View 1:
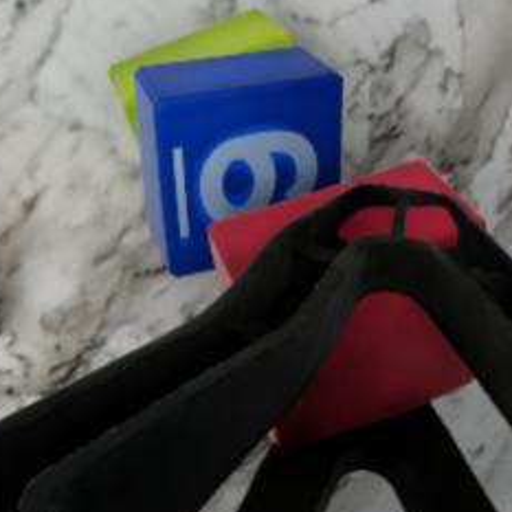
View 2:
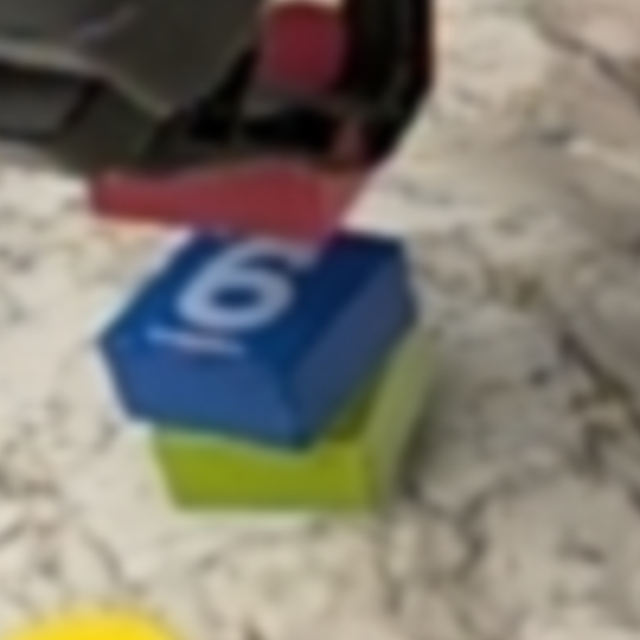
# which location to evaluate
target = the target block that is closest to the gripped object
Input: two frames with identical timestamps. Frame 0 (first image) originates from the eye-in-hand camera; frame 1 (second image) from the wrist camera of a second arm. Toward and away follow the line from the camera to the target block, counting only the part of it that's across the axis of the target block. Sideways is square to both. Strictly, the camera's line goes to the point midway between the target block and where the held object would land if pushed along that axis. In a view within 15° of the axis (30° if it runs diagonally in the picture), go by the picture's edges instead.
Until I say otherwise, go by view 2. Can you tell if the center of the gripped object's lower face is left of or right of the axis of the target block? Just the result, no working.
right

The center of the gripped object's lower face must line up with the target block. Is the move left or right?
left

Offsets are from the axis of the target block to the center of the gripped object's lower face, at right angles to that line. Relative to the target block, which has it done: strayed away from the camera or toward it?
toward

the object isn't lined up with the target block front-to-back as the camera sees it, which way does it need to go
back, away from the camera

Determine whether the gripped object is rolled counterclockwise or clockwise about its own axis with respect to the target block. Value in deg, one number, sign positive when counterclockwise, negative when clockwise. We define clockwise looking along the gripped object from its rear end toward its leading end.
7

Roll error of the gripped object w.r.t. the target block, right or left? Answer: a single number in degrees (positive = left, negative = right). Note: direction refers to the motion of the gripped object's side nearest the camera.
-7

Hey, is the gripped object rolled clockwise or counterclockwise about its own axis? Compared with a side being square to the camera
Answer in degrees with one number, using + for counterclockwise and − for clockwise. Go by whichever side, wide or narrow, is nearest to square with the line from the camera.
-32

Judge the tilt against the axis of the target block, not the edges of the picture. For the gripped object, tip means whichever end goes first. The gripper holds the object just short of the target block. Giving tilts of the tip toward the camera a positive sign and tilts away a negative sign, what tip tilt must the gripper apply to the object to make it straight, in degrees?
+5°

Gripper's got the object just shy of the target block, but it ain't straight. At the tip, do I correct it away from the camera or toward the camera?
Toward
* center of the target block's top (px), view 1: (256,179)
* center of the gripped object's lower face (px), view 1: (327,277)
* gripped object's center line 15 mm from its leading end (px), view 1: (378,351)
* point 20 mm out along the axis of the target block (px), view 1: (311,247)
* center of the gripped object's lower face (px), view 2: (260,159)
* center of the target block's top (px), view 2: (247,284)
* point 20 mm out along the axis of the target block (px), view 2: (214,165)
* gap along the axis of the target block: 20.2 mm
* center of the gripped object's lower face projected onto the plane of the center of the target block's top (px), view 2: (291,279)
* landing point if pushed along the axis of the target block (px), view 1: (270,207)

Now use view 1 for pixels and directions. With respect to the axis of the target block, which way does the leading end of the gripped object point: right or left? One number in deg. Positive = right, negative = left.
4
